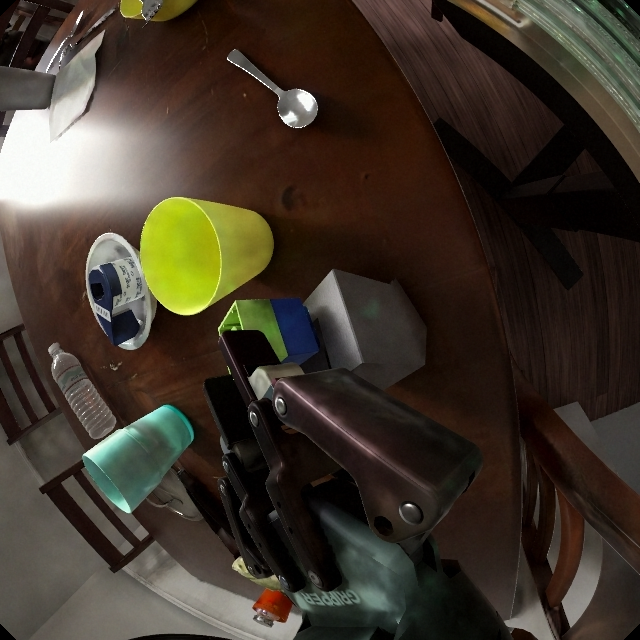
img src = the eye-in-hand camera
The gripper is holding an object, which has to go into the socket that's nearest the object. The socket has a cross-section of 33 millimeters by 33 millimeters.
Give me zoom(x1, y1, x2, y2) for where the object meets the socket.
zoom(190, 230, 410, 450)
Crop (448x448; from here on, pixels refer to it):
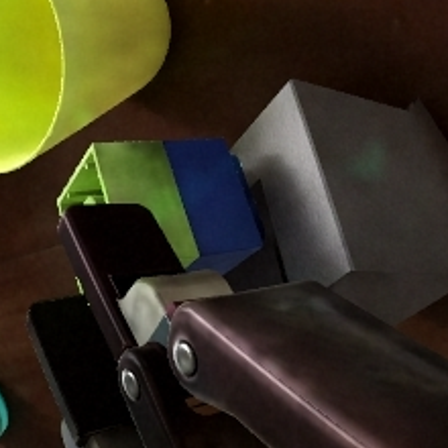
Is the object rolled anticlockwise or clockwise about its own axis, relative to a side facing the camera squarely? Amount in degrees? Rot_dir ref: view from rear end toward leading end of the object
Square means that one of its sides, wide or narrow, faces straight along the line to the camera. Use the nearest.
21 degrees anticlockwise
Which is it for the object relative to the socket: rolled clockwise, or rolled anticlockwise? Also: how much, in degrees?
5 degrees clockwise
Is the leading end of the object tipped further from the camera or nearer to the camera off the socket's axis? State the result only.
Further
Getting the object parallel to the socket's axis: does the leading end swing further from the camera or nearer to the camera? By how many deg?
4 degrees nearer
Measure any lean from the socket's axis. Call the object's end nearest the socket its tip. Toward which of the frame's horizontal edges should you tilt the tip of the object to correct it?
Toward the bottom edge
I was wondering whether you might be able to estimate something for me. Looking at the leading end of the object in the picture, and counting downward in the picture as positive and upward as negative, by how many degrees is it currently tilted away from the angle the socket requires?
-11°
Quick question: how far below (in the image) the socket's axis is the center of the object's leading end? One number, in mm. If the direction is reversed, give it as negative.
-11.9
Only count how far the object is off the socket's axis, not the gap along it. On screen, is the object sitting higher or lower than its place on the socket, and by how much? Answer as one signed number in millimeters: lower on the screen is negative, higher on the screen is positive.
+11.9 mm
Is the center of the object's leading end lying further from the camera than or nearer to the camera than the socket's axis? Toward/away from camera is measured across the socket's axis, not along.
Further
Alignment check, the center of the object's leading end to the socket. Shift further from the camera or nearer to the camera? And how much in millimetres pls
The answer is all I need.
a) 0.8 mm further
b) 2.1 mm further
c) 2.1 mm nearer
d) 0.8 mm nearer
c
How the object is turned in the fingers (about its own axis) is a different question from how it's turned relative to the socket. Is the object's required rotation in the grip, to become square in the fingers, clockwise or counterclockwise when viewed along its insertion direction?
Counterclockwise
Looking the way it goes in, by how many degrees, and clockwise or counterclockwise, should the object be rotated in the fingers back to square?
It should be rotated 19° counterclockwise back to square.
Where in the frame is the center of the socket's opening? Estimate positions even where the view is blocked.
(242, 257)
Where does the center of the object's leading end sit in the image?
(228, 213)
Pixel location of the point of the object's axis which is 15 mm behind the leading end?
(183, 219)
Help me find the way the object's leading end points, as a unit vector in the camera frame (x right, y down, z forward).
[0.78, -0.07, 0.62]
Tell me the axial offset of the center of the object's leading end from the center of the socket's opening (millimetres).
4.7
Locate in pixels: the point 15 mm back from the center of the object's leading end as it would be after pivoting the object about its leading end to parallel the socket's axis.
(181, 208)
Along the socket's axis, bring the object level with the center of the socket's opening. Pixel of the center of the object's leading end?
(242, 215)
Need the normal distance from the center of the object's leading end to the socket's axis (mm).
12.1
